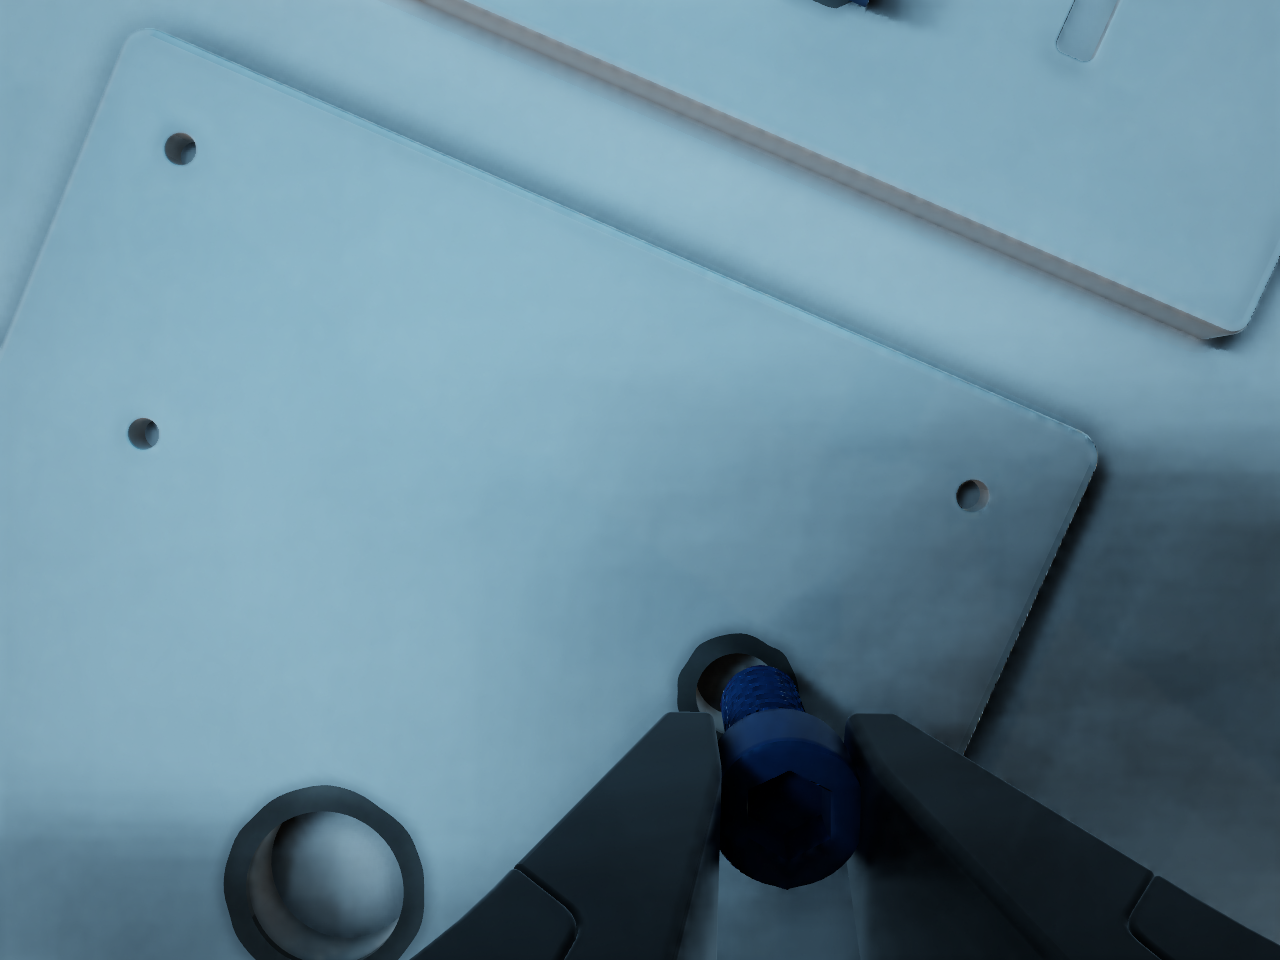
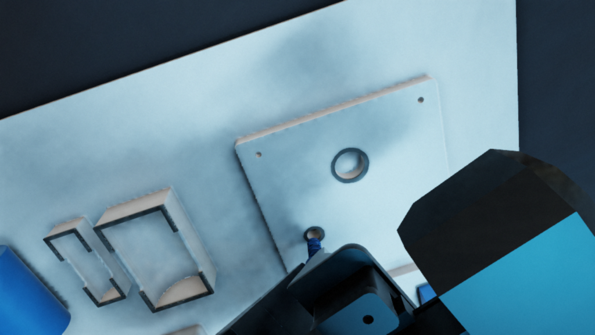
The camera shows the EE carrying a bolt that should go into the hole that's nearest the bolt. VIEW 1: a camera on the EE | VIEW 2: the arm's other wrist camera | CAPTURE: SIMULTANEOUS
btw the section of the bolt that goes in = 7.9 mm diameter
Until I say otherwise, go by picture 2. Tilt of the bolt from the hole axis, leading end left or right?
Right
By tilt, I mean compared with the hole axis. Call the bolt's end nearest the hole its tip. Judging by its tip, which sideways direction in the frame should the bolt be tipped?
Left
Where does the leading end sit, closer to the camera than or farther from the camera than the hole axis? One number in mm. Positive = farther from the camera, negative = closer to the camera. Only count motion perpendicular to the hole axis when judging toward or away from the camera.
1
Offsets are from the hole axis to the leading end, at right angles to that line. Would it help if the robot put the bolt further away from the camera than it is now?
No
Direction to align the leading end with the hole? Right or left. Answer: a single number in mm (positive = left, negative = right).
-1
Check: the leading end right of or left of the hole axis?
Left
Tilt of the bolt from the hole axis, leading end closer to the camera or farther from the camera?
Farther
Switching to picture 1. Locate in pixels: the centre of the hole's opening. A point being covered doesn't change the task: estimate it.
(737, 694)
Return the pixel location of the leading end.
(759, 701)
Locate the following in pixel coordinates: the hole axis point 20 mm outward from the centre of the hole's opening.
(745, 743)
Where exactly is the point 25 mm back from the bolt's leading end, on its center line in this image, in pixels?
(785, 801)
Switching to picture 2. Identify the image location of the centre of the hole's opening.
(314, 234)
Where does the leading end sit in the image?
(313, 243)
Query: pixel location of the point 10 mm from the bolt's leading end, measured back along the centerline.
(315, 253)
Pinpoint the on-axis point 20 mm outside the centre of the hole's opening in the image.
(319, 256)
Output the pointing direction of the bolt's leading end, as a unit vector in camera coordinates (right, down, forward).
[-0.03, -0.38, 0.93]
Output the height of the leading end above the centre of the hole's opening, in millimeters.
6 mm
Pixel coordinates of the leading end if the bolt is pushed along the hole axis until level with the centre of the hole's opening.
(312, 237)
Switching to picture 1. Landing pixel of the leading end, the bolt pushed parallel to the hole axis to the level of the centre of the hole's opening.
(757, 689)
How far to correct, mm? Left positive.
2 mm
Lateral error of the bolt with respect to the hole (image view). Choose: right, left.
Right
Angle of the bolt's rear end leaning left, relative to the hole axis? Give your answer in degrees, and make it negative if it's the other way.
-2
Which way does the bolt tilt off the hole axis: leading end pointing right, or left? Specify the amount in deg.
Left, 2°
